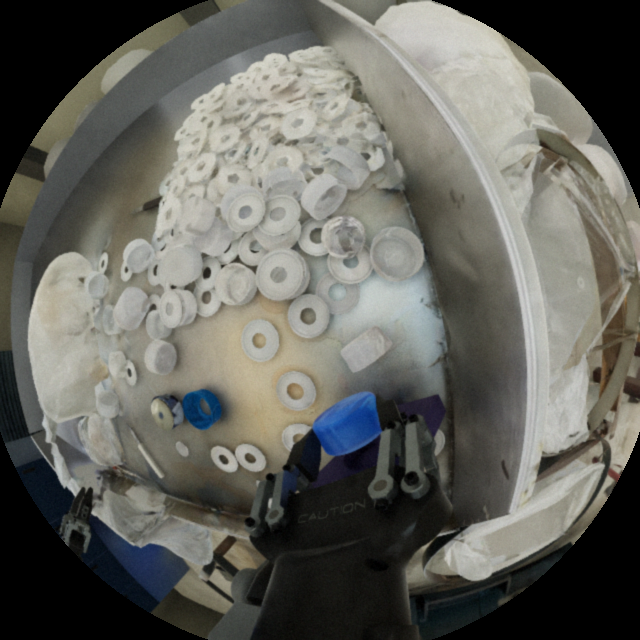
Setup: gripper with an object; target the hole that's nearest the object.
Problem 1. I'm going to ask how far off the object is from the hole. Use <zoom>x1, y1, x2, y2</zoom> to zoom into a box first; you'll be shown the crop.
<zoom>280, 380, 430, 530</zoom>
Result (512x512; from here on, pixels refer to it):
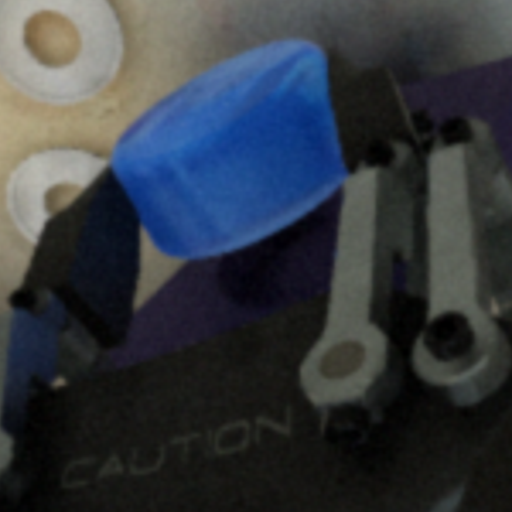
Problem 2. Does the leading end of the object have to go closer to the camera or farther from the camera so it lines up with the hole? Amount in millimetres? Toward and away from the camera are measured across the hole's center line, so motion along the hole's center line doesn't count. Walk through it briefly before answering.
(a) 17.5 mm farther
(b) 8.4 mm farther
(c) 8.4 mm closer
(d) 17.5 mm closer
Leading end at (260, 182), hole at (313, 231)
Gap along the axis ≈ 28.4 mm
Pushed straight in, it lands at (315, 266)
Its miss has a component of 31.0 px closer to the camera
Scale that way ≈ 1.77 px/mm
Offset = 31.0 / 1.77 = 17.5 mm
Final answer: a
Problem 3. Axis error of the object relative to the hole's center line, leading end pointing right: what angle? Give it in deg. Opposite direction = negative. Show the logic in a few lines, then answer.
Leading end at (260, 182)
20 mm back along its center line: (220, 115)
If it were straight, that would be at (218, 116)
The difference has a component of 1.9 px right
At about 4.31 px/mm, that's 1.9 / 4.31 = 0.4 mm
Its rear end leans asin(0.4 / 20) = 1° that way, so its leading end points left
Final answer: -1
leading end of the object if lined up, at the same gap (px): (262, 151)
